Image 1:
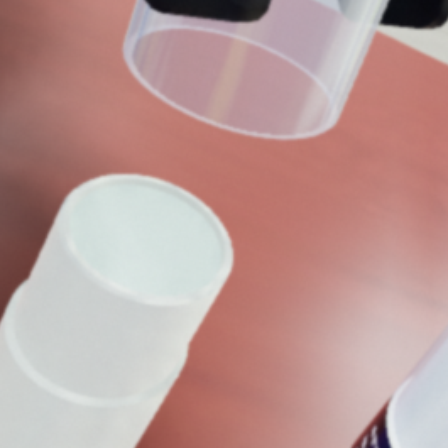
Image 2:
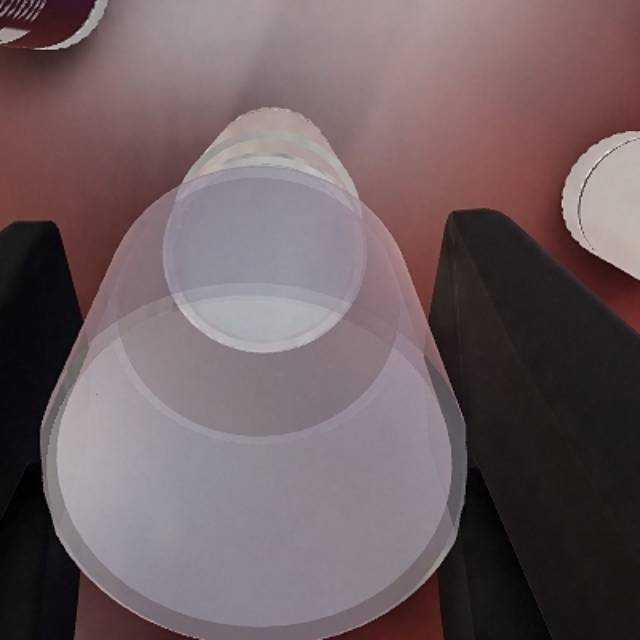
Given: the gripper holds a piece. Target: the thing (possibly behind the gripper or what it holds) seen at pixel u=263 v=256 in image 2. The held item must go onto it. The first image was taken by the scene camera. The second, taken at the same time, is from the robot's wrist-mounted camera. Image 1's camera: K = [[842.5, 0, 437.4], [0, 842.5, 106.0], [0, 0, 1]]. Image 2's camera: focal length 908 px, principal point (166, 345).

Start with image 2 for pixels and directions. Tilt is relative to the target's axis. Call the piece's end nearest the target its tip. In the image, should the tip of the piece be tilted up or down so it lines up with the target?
down

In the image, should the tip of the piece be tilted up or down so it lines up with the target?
down

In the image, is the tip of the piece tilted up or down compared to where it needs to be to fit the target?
up
